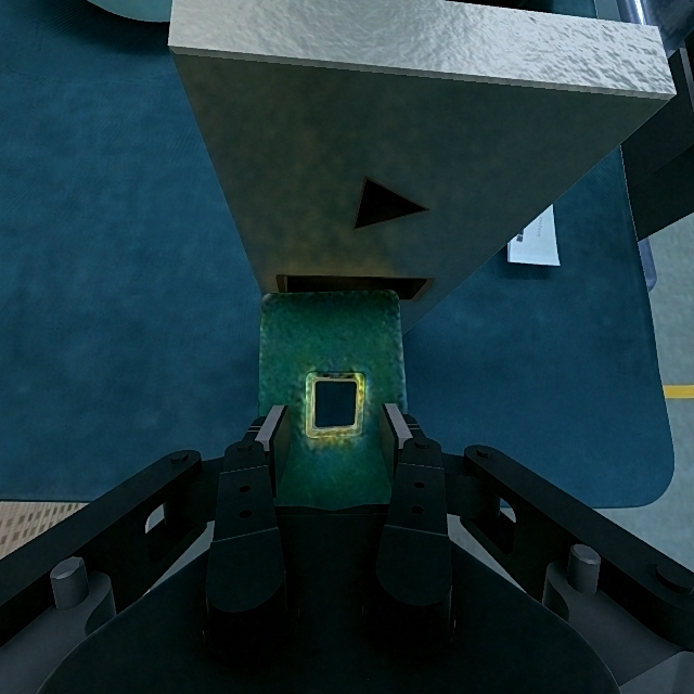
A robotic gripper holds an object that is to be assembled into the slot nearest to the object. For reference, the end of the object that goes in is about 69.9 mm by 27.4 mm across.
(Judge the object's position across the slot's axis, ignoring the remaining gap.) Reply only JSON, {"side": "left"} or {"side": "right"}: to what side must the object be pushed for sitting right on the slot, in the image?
{"side": "right"}
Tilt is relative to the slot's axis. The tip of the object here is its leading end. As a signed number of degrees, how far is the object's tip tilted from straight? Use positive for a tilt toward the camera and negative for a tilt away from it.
+3°
